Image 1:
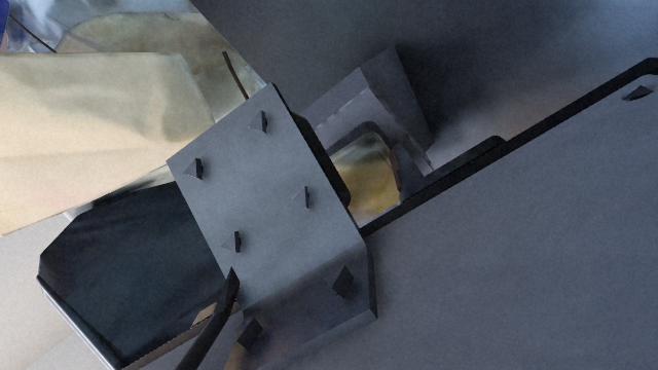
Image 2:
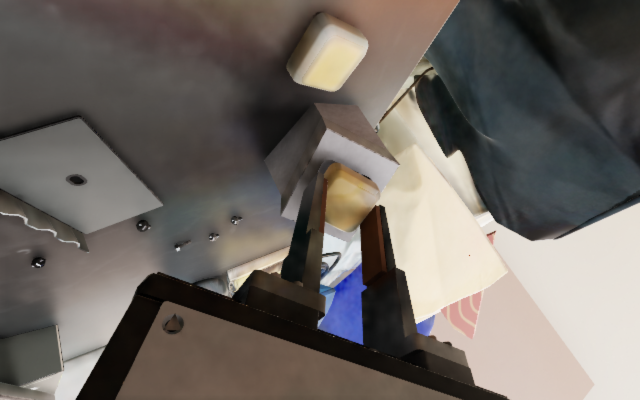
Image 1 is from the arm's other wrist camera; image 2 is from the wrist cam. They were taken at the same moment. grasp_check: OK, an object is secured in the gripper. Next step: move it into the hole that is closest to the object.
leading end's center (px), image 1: [362, 174]
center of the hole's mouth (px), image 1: [361, 165]
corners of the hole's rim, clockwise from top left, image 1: [308, 162], [370, 116], [412, 168], [353, 209]
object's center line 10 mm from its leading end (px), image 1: [365, 185]
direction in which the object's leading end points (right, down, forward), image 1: [-0.06, -0.51, 0.86]
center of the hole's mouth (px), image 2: [337, 193]
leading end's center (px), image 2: [342, 194]
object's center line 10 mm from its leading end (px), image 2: [344, 203]
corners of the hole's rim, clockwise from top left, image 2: [325, 156], [376, 180], [347, 226], [298, 206]
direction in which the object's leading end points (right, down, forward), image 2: [-0.06, -0.50, 0.87]
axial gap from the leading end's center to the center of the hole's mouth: 3.4 mm
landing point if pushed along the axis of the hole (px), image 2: [341, 192]
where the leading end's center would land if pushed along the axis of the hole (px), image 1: [361, 170]
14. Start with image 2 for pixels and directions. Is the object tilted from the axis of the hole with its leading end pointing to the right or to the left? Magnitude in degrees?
right, 2°
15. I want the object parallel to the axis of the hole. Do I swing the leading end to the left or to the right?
left
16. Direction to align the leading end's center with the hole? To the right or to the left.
left
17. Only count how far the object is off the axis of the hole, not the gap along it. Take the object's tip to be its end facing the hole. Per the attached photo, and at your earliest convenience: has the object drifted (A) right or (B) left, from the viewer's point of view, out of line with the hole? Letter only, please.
A
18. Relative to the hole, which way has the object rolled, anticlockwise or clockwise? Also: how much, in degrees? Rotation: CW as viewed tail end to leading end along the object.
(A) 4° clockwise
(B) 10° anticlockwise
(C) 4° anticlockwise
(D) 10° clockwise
A
